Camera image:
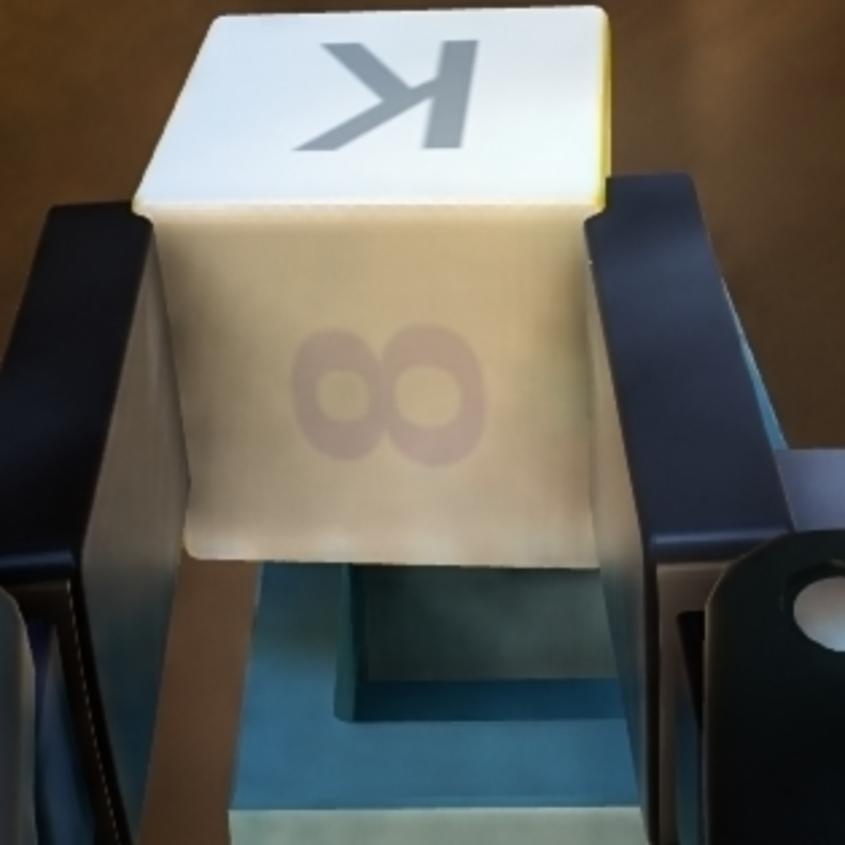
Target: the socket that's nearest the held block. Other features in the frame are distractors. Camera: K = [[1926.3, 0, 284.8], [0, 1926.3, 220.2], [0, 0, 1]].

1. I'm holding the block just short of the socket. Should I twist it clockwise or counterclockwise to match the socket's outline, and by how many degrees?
Counterclockwise, 6 degrees.
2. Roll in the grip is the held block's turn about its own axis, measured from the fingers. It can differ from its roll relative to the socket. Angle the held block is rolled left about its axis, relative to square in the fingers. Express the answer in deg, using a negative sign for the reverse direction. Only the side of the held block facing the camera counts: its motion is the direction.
6
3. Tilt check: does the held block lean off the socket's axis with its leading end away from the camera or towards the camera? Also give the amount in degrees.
away, 8°
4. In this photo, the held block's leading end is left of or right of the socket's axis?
left
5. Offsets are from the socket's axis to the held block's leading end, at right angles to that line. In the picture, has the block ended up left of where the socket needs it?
Yes
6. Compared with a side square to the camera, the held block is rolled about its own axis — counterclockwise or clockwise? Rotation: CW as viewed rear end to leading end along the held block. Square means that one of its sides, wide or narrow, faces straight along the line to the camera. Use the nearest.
clockwise
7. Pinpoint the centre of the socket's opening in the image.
[537, 601]
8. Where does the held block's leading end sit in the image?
[412, 444]
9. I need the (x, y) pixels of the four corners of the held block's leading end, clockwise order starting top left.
[250, 337], [613, 339], [611, 576], [183, 565]
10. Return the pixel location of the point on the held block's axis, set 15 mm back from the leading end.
[399, 274]
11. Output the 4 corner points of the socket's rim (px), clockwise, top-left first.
[344, 507], [709, 499], [772, 717], [333, 723]
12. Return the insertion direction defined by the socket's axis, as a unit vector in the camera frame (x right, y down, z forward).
[0.06, 0.93, 0.37]
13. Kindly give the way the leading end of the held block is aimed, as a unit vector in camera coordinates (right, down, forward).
[0.09, 0.86, 0.49]
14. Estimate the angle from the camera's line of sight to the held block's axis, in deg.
53°
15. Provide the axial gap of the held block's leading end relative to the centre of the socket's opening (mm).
13.7 mm
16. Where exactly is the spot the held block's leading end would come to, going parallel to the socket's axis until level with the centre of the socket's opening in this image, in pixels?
[418, 601]
